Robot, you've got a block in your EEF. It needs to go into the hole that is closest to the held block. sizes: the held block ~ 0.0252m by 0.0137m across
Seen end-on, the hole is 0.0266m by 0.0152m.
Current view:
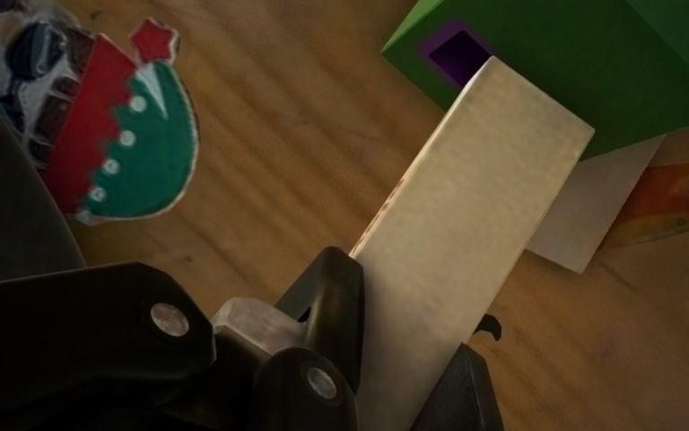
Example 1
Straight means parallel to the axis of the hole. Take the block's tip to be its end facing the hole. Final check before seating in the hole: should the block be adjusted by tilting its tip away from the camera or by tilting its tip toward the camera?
It should be adjusted by tilting its tip 5.3° away from the camera.

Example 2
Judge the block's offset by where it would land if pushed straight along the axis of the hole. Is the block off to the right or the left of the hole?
It's off to the right.

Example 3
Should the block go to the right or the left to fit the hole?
It should go to the left.

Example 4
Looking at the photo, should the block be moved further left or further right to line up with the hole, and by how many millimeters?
Further left, 10.3 mm

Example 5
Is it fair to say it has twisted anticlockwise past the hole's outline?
Yes

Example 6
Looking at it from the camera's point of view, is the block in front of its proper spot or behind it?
front

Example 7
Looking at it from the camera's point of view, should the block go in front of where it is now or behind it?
behind

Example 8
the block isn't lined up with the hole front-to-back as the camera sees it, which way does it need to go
back, away from the camera

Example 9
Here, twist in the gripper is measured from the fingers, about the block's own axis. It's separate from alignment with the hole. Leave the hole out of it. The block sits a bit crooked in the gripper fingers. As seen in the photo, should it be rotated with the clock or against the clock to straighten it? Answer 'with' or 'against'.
with

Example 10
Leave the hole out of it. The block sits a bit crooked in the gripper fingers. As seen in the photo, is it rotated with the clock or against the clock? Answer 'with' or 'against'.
against
